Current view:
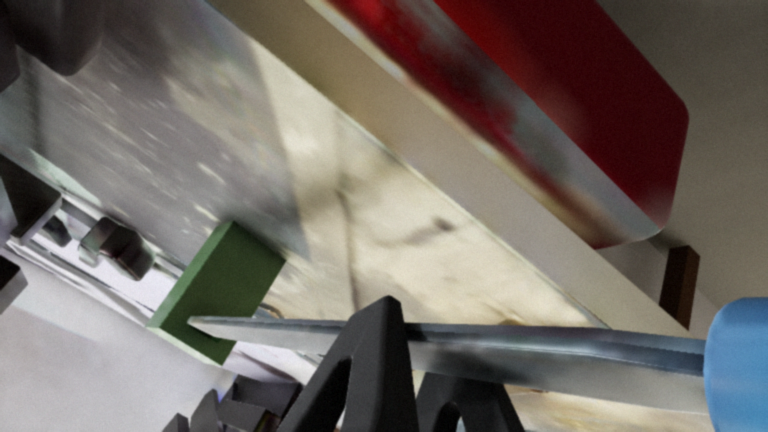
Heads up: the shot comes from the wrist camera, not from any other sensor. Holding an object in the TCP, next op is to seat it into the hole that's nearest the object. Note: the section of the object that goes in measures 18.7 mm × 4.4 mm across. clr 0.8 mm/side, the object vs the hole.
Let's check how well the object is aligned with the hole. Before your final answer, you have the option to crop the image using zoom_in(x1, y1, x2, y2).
zoom_in(160, 260, 280, 380)
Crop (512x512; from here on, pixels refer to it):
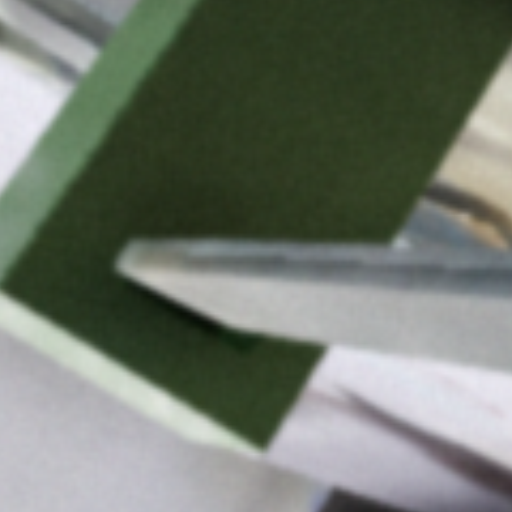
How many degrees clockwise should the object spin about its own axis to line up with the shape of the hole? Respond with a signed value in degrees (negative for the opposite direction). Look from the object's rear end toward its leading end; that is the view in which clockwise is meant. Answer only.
5
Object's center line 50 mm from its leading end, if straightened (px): (343, 294)
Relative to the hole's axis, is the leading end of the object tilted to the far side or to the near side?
Far side
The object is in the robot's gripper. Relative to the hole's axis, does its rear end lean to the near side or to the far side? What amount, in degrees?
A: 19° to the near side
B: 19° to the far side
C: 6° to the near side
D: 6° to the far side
C
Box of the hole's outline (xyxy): [119, 237, 274, 359]
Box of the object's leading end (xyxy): [112, 236, 256, 332]
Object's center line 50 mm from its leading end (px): (297, 296)
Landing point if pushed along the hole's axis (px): (167, 283)
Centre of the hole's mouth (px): (198, 299)
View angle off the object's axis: 13°
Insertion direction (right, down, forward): [-0.62, 0.15, 0.77]
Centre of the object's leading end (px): (185, 284)
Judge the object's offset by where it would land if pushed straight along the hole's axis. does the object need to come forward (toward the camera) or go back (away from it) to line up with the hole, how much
back, 4 mm
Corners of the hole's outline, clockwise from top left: (147, 237), (274, 318), (248, 359), (119, 279)
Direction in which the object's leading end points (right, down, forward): [-0.53, 0.15, 0.83]
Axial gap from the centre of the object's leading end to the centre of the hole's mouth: 0.007 m
